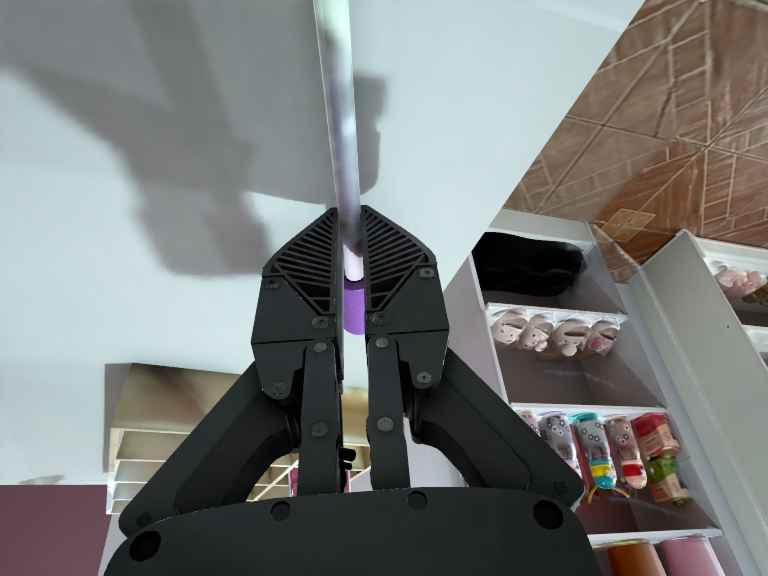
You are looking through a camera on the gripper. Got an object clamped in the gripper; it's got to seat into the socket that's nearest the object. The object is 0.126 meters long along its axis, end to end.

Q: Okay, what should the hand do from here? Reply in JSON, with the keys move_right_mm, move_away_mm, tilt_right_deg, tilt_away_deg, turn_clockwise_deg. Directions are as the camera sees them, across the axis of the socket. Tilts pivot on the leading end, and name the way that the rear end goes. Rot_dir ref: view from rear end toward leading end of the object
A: {"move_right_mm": 0.0, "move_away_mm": 2.6, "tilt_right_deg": -1, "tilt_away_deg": 0, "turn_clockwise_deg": 0}
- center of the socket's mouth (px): [354, 272]
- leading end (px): [355, 275]
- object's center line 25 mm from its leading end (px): [352, 241]
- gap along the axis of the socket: 0.8 mm
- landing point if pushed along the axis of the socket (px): [355, 276]
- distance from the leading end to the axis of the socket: 2.6 mm
